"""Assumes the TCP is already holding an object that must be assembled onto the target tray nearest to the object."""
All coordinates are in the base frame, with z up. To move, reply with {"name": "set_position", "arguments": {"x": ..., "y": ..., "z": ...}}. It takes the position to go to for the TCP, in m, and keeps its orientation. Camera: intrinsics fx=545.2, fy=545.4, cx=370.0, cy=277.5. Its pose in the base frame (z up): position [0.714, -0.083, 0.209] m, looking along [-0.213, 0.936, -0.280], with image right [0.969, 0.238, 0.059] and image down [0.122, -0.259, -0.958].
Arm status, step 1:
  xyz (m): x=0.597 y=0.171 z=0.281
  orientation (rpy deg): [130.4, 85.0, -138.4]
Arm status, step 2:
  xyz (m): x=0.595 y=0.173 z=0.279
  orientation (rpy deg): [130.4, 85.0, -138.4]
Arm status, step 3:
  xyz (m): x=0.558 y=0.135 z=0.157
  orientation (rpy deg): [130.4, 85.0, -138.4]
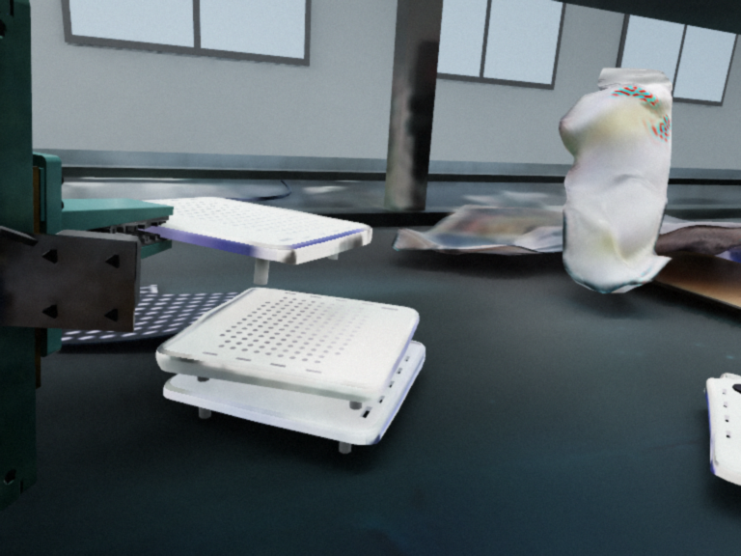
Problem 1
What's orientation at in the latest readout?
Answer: [130.4, 85.0, -138.4]
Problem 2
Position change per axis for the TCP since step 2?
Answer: x=-0.037 y=-0.038 z=-0.122
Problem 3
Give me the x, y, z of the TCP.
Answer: x=0.558 y=0.135 z=0.157
